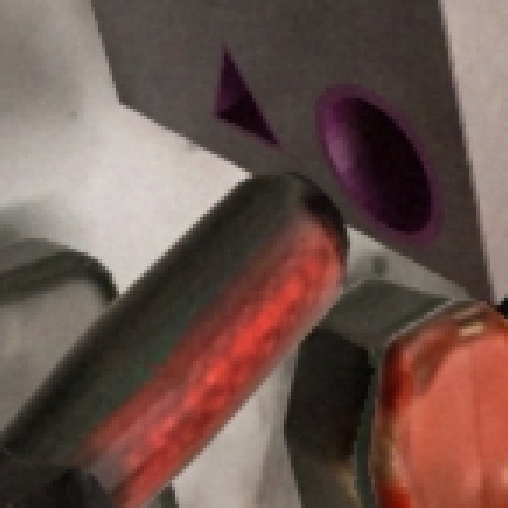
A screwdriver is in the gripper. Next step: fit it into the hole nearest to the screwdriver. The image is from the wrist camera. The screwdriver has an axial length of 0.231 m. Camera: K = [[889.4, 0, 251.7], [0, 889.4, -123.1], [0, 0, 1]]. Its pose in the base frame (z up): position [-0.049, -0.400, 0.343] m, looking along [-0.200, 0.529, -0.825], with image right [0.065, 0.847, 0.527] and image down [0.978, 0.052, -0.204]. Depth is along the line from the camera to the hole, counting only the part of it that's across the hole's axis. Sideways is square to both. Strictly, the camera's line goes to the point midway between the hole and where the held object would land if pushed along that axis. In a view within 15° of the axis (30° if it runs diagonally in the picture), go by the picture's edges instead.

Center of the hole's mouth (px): (376, 164)
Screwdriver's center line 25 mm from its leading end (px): (235, 298)
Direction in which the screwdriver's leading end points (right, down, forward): [0.64, -0.43, 0.64]
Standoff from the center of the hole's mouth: 21.7 mm
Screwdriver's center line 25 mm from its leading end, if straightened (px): (219, 279)
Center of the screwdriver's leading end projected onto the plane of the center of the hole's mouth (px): (382, 159)
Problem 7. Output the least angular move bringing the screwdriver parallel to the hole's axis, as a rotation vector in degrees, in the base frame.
[6, 2, -8]
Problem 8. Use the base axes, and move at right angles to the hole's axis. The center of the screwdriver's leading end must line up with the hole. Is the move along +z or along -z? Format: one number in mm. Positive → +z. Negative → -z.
-2.7
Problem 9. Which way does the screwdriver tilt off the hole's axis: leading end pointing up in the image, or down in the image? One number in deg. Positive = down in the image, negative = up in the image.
-10
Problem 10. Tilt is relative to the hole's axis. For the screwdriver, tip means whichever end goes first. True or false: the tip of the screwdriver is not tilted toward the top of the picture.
False
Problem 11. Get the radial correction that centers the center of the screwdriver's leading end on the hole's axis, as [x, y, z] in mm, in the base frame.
[1.2, 0.5, -2.7]
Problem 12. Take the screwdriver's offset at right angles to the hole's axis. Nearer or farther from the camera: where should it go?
farther
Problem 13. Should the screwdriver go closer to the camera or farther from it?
Farther
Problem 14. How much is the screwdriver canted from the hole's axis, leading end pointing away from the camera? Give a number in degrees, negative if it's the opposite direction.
2
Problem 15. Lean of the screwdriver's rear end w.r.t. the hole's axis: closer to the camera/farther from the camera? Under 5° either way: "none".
none
